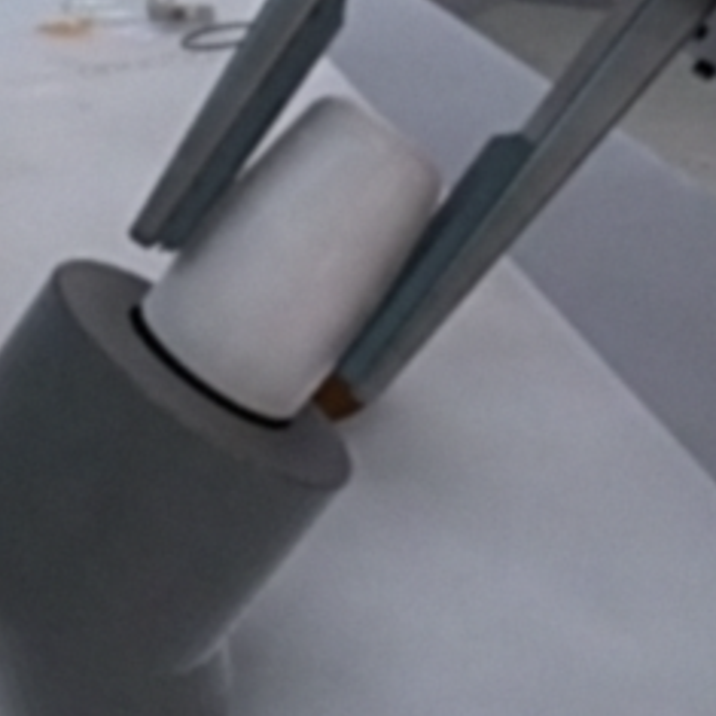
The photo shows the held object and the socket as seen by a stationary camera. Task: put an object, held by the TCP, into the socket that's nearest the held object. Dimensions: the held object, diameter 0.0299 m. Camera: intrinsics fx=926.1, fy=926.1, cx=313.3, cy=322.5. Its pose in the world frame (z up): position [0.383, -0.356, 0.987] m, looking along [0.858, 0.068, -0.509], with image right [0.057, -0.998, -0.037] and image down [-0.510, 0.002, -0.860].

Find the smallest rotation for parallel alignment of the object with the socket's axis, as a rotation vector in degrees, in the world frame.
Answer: [0, 1, 1]

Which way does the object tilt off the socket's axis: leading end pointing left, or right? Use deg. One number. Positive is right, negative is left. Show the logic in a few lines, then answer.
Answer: Leading end at x=219, y=357
30 mm back along its center line: x=335, y=205
If it were straight, that would be at x=333, y=204
The difference has a component of 2.3 px right
At about 6.6 px/mm, that's 2.3 / 6.6 = 0.3 mm
Its back end leans asin(0.3 / 30) = 1° that way, so its leading end points left
Answer: -1

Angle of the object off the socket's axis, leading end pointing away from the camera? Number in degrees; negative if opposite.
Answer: 2

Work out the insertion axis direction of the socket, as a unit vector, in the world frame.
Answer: [-0.29, 0.61, -0.74]

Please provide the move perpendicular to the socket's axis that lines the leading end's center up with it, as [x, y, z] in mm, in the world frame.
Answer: [-2.0, 0.0, 0.8]

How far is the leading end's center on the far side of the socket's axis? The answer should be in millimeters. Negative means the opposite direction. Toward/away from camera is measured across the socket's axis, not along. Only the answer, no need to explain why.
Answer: 2.2

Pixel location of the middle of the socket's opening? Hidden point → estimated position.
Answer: x=212, y=365

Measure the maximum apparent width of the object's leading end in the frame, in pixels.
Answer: 188 px

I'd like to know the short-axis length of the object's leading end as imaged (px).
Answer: 54 px

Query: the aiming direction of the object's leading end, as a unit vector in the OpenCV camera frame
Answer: [-0.61, 0.77, 0.20]

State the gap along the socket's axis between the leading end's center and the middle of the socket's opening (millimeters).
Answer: 1.2 mm

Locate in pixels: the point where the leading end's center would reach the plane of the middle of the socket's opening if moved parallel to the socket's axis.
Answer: x=214, y=363
